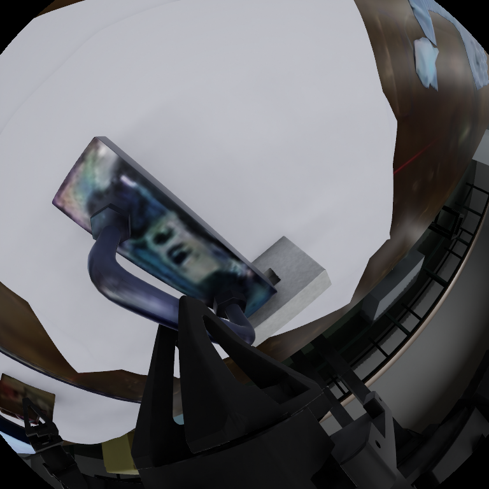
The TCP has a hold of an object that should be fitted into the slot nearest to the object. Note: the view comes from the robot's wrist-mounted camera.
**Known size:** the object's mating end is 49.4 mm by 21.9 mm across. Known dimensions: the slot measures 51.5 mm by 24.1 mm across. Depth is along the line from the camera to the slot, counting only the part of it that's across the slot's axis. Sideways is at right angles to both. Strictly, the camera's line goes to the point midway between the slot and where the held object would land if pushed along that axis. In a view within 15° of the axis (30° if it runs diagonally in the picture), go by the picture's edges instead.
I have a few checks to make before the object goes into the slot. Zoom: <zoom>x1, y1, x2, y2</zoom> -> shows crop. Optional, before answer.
<zoom>80, 90, 370, 380</zoom>
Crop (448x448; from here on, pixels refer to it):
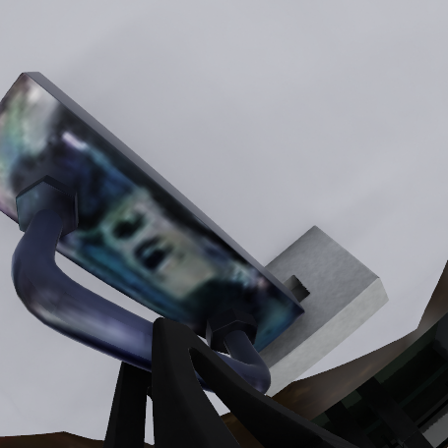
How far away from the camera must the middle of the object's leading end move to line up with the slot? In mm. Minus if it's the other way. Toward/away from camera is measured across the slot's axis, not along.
+15.6
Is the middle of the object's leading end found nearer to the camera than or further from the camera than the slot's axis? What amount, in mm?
nearer, 15.6 mm
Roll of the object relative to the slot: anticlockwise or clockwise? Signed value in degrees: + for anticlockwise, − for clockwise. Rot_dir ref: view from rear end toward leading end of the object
-3
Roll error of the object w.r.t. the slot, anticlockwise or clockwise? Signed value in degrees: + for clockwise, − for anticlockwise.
+3
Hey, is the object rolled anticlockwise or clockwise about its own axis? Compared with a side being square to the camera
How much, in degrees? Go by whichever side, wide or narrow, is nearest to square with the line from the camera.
clockwise, 21°
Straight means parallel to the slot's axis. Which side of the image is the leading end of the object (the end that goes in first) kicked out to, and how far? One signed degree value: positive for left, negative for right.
-7°
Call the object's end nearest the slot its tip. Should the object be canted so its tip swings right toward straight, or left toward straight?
Left
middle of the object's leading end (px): [271, 326]
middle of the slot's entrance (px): [273, 306]
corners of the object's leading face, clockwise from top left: [239, 338], [291, 291], [306, 312], [250, 361]
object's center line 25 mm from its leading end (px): [247, 311]
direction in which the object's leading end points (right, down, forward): [0.61, 0.54, 0.58]
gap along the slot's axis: 5.3 mm
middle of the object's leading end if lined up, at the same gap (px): [269, 303]
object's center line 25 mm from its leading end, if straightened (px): [251, 308]
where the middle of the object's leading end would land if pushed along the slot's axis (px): [275, 329]
